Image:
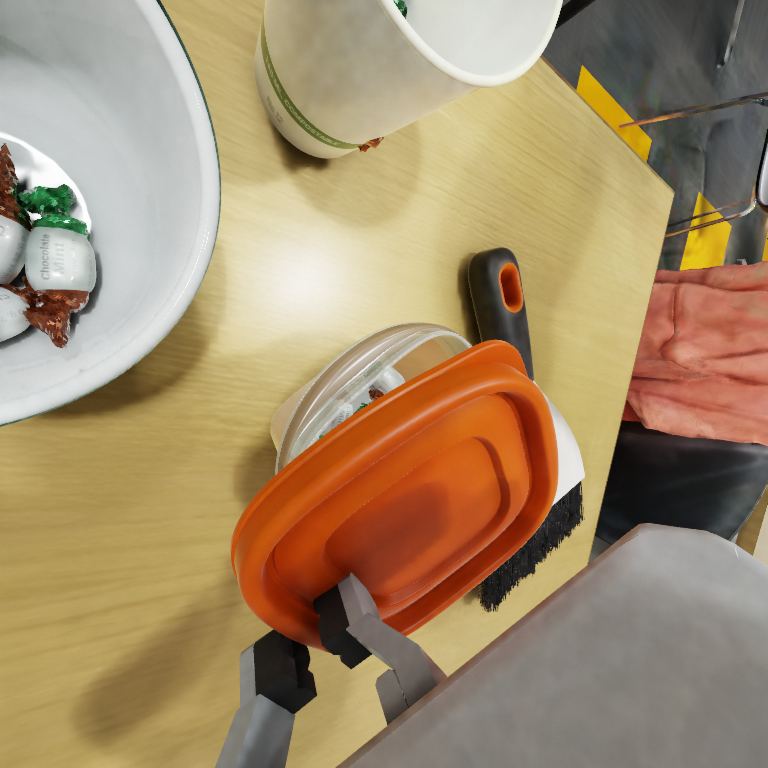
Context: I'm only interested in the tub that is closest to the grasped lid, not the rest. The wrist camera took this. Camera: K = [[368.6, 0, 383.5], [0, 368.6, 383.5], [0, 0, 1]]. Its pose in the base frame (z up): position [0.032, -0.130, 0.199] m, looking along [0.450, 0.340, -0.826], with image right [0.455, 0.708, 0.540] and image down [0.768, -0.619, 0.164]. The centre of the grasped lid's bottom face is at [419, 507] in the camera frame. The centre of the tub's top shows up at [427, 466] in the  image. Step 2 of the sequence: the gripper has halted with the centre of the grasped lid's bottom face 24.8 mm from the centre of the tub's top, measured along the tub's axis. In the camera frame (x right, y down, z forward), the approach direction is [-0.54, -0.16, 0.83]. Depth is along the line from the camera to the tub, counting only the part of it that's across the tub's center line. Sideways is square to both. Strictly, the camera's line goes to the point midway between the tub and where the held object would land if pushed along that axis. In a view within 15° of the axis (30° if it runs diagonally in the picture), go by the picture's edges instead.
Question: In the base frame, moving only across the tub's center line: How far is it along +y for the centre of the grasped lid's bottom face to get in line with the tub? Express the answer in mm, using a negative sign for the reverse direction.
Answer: 21
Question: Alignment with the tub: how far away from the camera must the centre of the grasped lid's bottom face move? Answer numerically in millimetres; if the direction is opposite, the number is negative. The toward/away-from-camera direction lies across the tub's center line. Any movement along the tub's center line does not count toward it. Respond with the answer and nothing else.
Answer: 18
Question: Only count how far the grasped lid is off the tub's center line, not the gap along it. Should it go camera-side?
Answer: No.
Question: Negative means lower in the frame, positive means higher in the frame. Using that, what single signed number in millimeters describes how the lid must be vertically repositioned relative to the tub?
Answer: +15 mm
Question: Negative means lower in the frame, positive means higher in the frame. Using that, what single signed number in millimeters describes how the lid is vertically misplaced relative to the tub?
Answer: -15 mm
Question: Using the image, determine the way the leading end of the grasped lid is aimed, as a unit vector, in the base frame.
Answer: [-0.22, 0.24, -0.94]
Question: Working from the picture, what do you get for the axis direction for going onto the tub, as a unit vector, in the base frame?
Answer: [0.00, 0.00, -1.00]
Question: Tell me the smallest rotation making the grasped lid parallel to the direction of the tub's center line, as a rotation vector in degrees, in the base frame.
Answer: [-14, -13, 0]
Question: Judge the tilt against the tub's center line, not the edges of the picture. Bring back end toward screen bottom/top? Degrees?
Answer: Toward screen top, 18°
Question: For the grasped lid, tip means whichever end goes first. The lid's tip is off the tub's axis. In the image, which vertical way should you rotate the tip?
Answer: Down
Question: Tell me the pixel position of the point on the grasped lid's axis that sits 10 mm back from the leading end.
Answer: [434, 528]
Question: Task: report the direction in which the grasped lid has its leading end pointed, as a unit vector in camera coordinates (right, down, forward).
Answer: [-0.44, -0.48, 0.76]
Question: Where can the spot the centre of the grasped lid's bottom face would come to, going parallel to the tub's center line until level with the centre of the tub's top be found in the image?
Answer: [383, 481]
